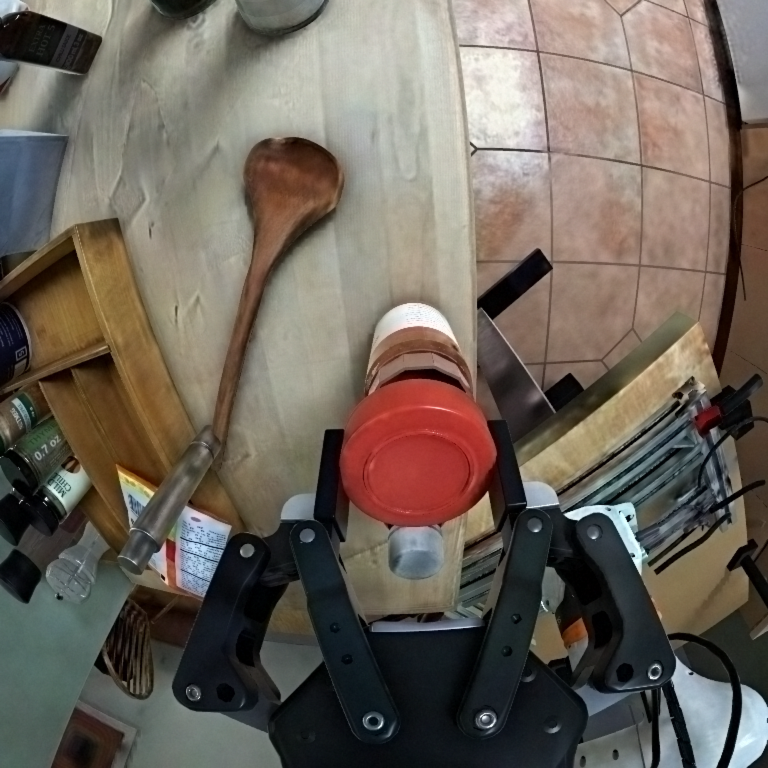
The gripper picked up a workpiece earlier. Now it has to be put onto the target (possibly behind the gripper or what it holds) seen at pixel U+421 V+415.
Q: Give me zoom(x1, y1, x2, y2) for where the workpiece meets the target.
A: zoom(280, 240, 550, 510)
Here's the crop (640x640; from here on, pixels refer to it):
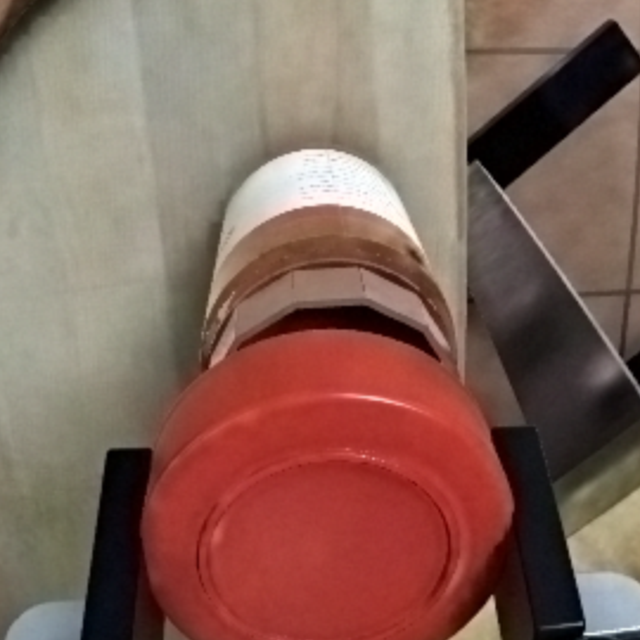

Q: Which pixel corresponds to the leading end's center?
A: (322, 483)

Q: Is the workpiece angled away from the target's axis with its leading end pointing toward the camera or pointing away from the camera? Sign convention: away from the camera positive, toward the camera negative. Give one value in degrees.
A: 0

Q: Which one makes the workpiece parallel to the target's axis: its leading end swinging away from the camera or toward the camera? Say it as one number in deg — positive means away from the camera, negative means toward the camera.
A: 0

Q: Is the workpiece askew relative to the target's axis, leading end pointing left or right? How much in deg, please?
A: left, 1°

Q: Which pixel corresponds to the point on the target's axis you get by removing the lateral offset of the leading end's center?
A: (344, 503)

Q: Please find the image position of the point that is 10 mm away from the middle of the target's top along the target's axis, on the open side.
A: (338, 443)

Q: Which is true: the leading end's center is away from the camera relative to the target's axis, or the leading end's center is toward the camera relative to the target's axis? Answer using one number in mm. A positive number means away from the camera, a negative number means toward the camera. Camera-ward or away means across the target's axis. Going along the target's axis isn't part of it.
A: -4.4

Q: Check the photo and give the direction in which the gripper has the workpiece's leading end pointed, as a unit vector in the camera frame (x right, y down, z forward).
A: [0.02, -0.45, 0.89]

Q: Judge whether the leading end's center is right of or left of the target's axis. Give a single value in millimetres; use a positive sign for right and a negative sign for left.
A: -3.3

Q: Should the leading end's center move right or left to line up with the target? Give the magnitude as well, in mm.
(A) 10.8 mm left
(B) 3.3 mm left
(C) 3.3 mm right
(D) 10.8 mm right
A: C

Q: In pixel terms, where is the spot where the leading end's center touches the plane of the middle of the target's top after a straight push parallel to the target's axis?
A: (316, 396)

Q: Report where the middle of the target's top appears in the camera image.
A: (335, 415)

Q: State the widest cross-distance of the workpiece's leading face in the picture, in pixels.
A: 343 px

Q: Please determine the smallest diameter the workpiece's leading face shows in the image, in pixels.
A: 279 px

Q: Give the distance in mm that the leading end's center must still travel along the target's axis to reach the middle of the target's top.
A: 28.0 mm

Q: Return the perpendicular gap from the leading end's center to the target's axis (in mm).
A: 5.5 mm
